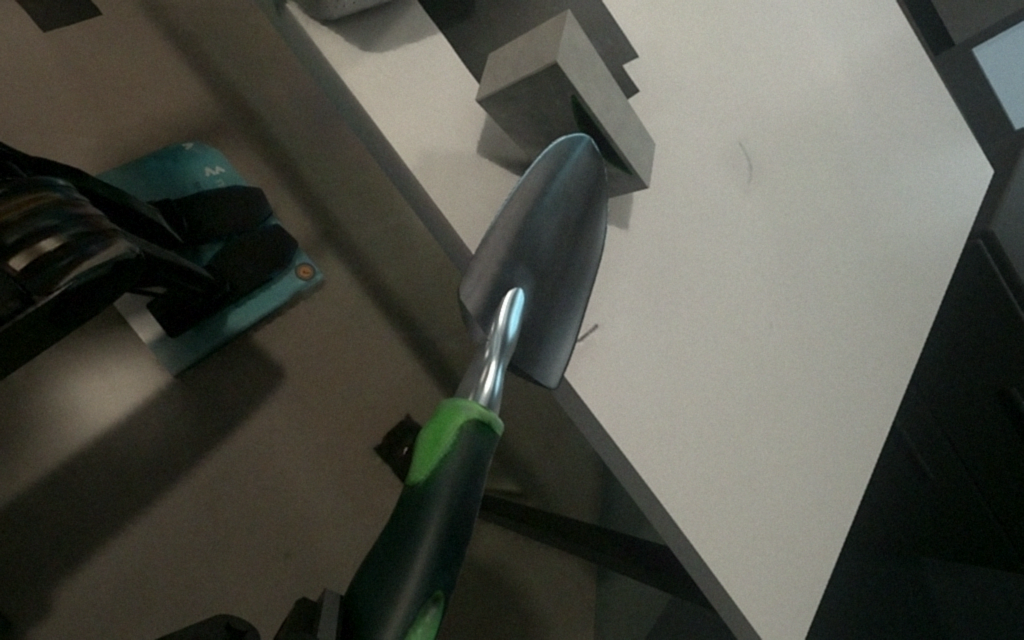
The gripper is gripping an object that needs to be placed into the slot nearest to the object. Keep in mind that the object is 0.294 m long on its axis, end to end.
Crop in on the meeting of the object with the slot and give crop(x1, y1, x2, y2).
crop(280, 0, 910, 630)
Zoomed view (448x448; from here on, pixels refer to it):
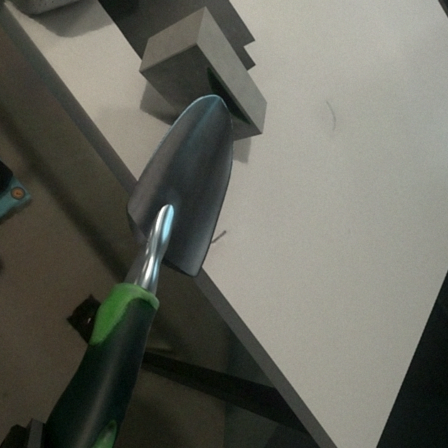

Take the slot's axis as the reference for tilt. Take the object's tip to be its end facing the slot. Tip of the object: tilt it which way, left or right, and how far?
11° to the left

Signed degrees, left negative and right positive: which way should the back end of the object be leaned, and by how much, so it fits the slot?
+11°

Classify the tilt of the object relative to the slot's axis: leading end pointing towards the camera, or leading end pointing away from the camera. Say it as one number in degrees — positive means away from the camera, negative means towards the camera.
7

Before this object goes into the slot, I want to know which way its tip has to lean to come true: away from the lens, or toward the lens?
Toward the lens

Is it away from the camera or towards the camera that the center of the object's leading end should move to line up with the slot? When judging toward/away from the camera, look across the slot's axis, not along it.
towards
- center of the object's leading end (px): [225, 104]
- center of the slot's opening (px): [225, 100]
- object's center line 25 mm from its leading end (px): [214, 127]
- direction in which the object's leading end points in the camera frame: [0.40, -0.81, 0.43]
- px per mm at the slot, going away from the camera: 1.0
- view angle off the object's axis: 43 degrees
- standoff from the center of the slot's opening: 2 mm
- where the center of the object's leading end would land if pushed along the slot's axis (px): [225, 101]
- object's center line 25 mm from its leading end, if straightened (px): [219, 131]
